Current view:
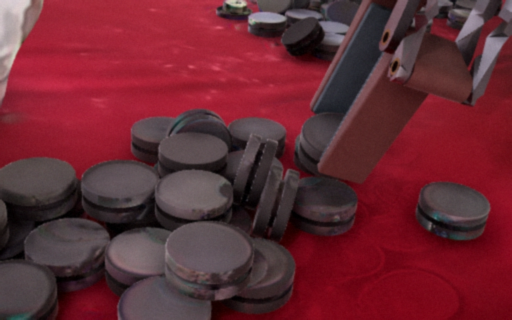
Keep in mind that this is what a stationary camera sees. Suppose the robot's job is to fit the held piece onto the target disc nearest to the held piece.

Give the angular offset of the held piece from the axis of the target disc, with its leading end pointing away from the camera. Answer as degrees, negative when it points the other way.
12.1

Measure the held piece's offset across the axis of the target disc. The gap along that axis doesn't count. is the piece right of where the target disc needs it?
yes

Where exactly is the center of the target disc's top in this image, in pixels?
(323, 193)

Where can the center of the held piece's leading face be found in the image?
(333, 156)

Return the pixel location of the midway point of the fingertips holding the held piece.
(336, 139)

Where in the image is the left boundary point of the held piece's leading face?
(298, 149)

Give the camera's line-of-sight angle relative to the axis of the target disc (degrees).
59.5

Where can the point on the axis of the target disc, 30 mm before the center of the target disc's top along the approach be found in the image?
(331, 137)

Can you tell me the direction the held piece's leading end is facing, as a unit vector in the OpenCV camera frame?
[-0.09, 0.75, 0.65]

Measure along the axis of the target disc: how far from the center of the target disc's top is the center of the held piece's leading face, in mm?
21 mm

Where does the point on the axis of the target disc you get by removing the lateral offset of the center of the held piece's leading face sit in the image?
(328, 155)

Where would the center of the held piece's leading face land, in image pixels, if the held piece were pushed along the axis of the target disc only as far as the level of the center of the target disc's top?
(327, 194)
